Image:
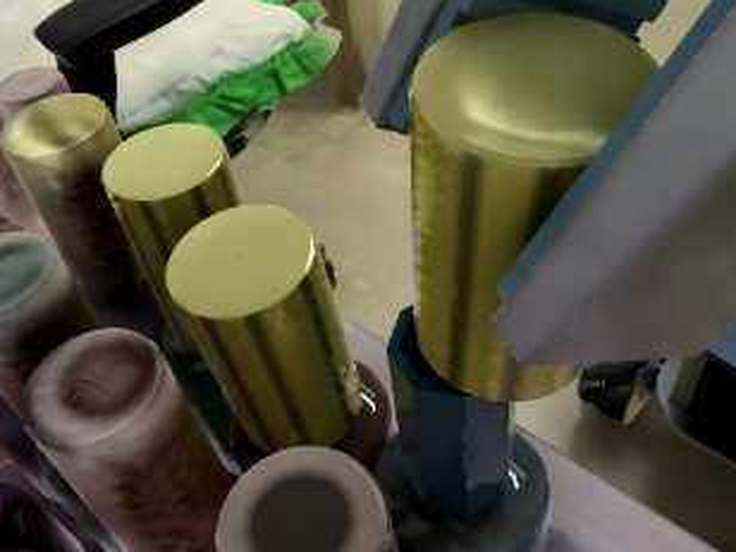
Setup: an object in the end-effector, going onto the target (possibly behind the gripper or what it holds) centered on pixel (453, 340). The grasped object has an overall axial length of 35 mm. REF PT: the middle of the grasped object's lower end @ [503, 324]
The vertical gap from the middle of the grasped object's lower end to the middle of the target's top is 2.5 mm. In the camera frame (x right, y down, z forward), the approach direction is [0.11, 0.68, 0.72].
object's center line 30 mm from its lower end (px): [530, 128]
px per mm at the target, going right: 8.3
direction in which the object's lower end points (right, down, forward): [0.07, 0.63, 0.77]
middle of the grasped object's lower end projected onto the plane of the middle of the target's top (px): [502, 337]
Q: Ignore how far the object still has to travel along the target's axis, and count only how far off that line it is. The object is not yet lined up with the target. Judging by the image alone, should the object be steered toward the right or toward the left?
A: Toward the left
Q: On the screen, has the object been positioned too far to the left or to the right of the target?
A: It has been positioned too far to the right.
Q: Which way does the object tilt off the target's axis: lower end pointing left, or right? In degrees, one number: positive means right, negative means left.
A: -3
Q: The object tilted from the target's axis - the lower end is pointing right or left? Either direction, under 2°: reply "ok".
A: left
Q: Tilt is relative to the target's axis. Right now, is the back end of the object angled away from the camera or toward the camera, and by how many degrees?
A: Toward the camera, 4 degrees
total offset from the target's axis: 5.9 mm
